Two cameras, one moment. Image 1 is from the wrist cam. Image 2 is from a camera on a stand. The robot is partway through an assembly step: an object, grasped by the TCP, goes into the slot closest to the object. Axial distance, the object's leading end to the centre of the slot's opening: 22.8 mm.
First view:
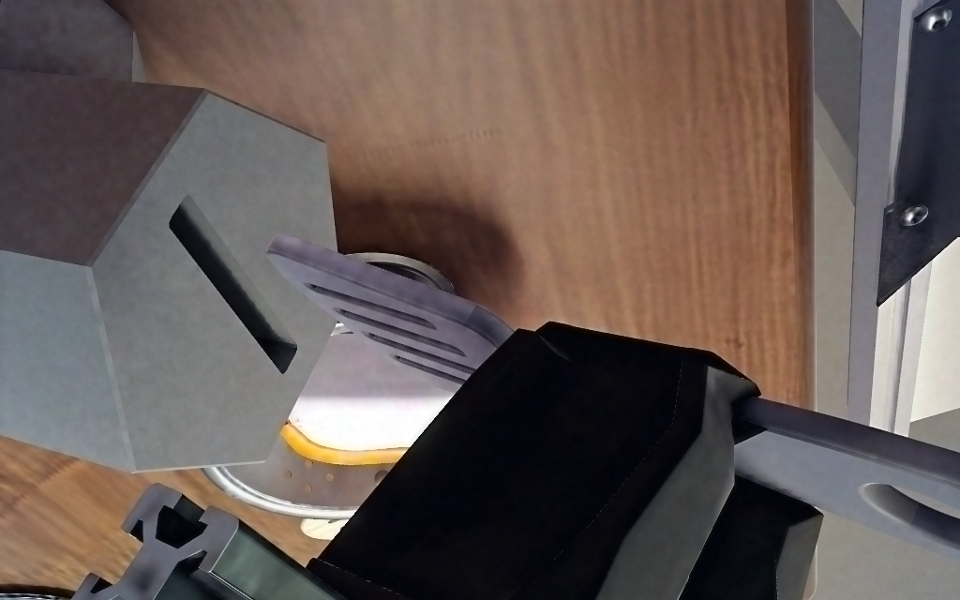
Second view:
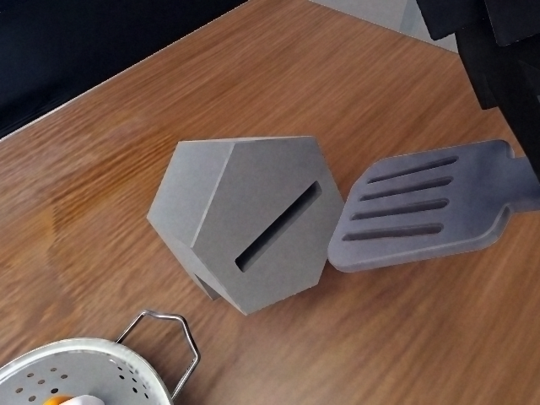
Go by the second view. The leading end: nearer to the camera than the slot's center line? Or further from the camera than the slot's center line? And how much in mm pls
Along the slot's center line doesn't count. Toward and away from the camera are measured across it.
Further, 1.7 mm
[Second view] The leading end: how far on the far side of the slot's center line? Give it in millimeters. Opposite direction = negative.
1.7
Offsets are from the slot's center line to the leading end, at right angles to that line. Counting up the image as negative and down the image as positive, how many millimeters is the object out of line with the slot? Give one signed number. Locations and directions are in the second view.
-8.3 mm
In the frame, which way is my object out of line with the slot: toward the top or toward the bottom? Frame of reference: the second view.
top
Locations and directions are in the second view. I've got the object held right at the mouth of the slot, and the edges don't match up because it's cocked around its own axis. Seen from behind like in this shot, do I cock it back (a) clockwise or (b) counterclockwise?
a
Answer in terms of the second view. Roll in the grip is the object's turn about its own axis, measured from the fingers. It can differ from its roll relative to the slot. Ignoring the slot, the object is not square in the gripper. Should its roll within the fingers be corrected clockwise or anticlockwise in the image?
Clockwise
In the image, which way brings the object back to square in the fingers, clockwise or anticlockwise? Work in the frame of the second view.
clockwise
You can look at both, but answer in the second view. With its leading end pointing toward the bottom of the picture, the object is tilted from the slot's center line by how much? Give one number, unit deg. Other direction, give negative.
17.6
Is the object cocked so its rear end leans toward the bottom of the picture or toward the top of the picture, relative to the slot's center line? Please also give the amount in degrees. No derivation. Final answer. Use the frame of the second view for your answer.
Up, 17.6 degrees
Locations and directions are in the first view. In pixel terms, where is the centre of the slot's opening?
(239, 292)
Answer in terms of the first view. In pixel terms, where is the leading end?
(332, 305)
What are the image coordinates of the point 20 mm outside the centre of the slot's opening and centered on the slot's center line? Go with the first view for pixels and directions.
(345, 312)
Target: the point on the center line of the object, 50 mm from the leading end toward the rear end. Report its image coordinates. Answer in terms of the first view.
(609, 396)
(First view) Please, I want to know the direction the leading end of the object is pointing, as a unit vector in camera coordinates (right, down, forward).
[-0.72, -0.20, 0.66]
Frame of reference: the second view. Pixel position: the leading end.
(343, 213)
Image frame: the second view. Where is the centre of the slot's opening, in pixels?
(282, 223)
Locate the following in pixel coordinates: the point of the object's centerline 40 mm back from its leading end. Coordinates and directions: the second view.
(507, 186)
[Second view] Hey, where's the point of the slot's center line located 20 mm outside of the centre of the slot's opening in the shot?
(324, 237)
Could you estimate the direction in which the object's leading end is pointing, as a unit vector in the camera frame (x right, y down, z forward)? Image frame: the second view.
[-0.61, 0.16, 0.78]
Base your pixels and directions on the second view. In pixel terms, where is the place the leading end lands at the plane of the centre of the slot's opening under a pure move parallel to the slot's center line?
(292, 201)
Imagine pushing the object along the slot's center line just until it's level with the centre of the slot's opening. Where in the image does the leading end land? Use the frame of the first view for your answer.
(207, 282)
